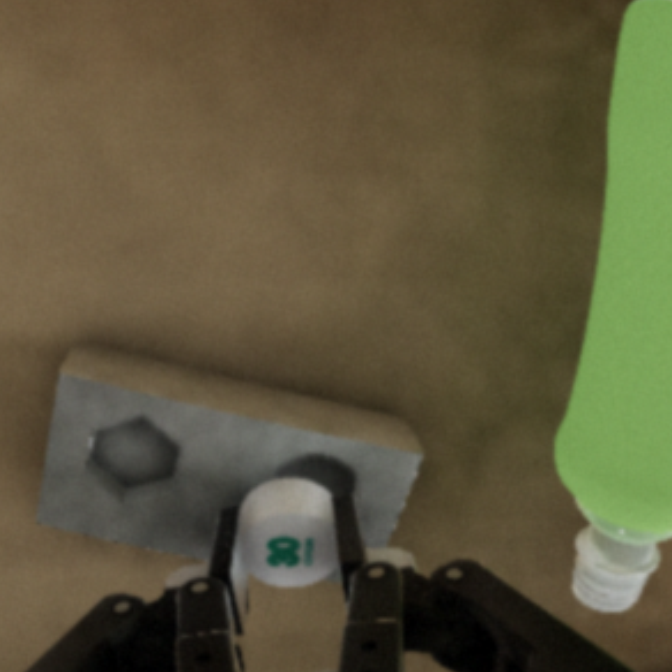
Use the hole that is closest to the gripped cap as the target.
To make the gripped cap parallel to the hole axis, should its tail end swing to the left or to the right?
right

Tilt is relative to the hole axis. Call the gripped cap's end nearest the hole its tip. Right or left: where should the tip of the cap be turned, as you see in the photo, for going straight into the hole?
left

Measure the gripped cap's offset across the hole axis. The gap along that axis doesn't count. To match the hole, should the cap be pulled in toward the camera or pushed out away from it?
Pulled in

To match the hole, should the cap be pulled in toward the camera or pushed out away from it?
Pulled in

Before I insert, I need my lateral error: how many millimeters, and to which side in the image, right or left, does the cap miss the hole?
7.8 mm, left

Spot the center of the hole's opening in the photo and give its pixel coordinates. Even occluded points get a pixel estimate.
(311, 498)

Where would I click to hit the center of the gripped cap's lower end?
(289, 517)

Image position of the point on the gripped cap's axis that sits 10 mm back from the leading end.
(290, 538)

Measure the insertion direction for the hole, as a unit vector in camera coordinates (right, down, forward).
[-0.15, -0.30, 0.94]

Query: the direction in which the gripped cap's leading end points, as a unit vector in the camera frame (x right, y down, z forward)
[-0.08, -0.41, 0.91]

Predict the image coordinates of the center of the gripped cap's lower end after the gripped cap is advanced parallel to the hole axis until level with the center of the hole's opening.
(287, 508)

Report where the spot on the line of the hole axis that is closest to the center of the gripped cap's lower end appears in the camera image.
(313, 507)

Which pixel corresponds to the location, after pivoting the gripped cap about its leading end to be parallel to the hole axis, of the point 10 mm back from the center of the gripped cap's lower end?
(292, 535)
